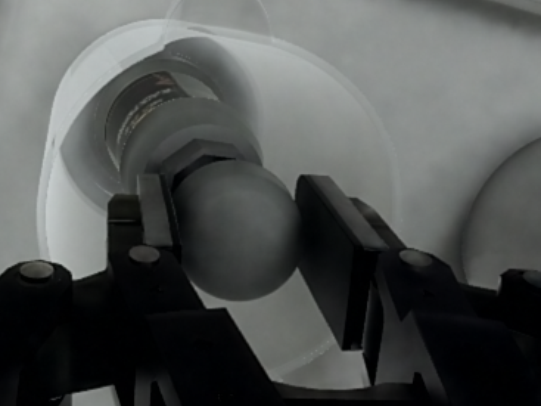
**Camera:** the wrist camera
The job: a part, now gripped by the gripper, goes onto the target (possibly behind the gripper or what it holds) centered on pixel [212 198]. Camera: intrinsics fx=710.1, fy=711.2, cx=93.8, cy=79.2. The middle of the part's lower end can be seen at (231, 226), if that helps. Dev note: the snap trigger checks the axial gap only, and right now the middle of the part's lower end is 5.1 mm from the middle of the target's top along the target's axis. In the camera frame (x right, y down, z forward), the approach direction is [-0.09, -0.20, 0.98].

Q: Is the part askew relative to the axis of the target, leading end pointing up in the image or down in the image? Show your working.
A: Leading end at (231, 226)
10 mm back along its center line: (240, 239)
If it were straight, that would be at (244, 244)
The difference has a component of 5.3 px up in the image
At about 4.31 px/mm, that's 5.3 / 4.31 = 1.2 mm
Its tail end leans asin(1.2 / 10) = 7° that way, so its leading end points down in the image
Final answer: Down
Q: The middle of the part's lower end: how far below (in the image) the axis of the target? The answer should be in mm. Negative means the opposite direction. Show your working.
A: Leading end at (231, 226), target at (212, 198)
Gap along the axis ≈ 5.1 mm
Pushed straight on, it lands at (225, 218)
Its miss has a component of 20.4 px down in the image
Scale that way ≈ 3.98 px/mm
Offset = 20.4 / 3.98 = 5.1 mm
Final answer: 5.1
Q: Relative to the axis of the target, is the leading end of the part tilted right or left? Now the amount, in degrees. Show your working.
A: Leading end at (231, 226)
10 mm back along its center line: (240, 239)
If it were straight, that would be at (244, 244)
The difference has a component of 4.1 px left
At about 4.49 px/mm, that's 4.1 / 4.49 = 0.9 mm
Its tail end leans asin(0.9 / 10) = 5° that way, so its leading end points right
Final answer: Right, 5 degrees
